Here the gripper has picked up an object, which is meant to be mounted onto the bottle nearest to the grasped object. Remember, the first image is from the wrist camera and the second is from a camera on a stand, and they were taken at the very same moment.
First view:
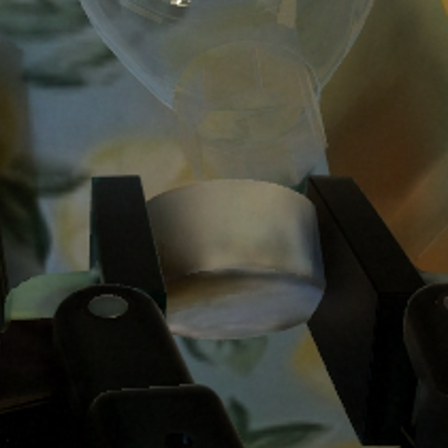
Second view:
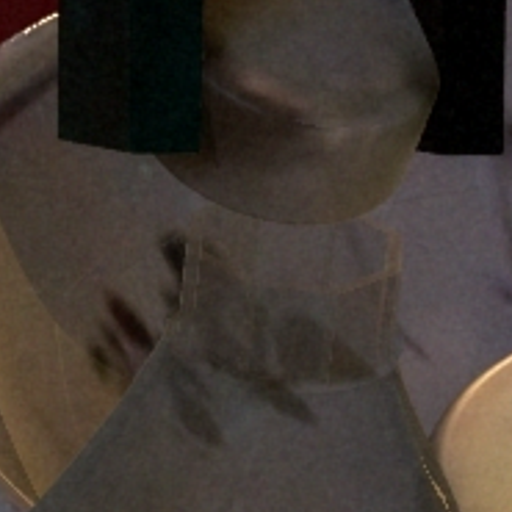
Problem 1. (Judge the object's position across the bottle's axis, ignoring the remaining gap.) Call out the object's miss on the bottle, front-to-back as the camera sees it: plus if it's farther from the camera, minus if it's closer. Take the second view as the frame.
-5 mm
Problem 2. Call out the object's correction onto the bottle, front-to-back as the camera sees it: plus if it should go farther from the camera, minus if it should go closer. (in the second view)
+5 mm
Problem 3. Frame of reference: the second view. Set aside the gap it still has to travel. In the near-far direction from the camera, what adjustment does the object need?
Move it farther from the camera.
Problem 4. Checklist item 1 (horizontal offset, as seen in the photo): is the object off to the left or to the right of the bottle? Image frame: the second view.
Left
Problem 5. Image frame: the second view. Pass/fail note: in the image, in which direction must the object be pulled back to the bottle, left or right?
Right
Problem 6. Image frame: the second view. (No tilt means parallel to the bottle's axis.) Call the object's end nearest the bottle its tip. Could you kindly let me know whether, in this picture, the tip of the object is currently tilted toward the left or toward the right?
The tip is tilted toward the left.
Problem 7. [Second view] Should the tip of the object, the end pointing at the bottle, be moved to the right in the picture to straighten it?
Yes
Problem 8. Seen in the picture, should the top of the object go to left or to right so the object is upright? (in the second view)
left
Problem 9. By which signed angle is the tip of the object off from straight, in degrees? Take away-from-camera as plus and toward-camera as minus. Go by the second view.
+16°
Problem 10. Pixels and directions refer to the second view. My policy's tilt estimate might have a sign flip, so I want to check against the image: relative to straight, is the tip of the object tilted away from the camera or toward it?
The tip is tilted away from the camera.
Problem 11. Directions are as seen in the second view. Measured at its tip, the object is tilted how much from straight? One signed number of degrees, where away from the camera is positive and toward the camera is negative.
+16°
